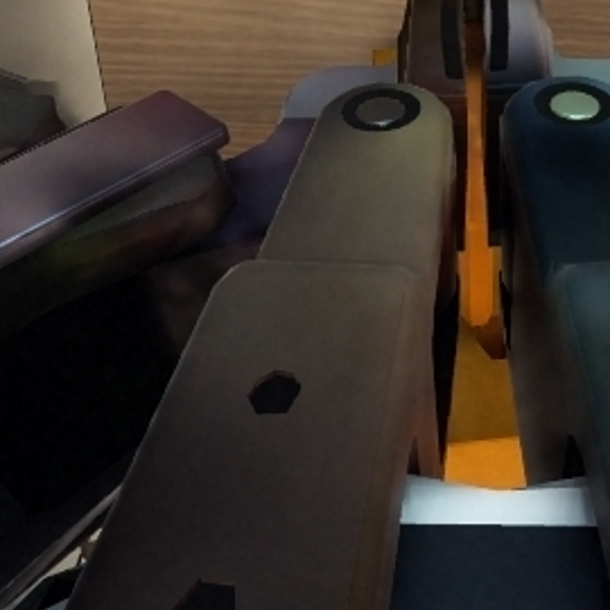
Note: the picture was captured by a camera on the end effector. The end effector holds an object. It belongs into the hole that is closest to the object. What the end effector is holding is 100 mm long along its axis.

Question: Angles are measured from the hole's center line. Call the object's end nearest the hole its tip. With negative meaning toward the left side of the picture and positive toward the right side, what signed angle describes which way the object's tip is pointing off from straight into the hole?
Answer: +5°
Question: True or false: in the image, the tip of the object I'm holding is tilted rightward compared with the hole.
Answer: True
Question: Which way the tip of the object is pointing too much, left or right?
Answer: It points too much to the right.
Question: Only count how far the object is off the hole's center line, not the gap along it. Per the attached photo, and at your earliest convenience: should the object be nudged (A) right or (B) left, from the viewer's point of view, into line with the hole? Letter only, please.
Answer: A
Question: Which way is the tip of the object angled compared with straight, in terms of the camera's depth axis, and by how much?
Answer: Away from the camera, 3°
